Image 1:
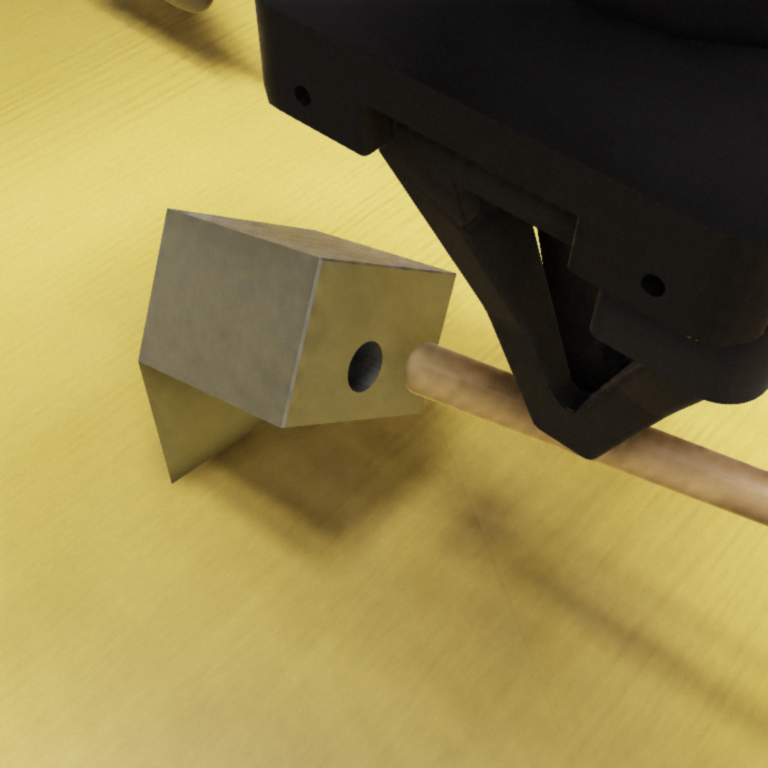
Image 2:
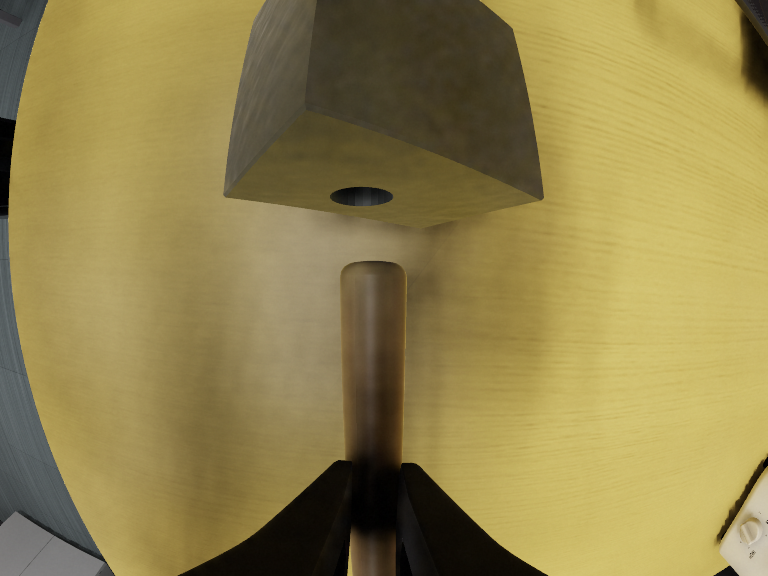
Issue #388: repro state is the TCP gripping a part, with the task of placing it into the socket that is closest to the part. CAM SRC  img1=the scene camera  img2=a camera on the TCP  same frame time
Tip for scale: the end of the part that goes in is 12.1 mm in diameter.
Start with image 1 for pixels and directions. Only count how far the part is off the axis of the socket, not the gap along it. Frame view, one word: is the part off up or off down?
up

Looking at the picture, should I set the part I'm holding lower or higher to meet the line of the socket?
lower

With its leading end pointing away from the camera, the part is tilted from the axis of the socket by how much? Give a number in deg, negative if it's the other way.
1
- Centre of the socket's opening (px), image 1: [365, 366]
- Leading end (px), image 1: [416, 365]
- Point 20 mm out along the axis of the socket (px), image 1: [433, 393]
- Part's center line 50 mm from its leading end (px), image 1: [613, 442]
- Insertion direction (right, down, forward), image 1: [-0.78, -0.31, 0.55]
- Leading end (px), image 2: [373, 263]
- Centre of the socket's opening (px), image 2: [361, 197]
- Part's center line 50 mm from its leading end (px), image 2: [373, 513]
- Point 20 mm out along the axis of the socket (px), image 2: [361, 296]
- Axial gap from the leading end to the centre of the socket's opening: 1.41 cm
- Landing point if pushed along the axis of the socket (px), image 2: [373, 190]
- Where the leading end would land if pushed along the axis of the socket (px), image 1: [368, 347]
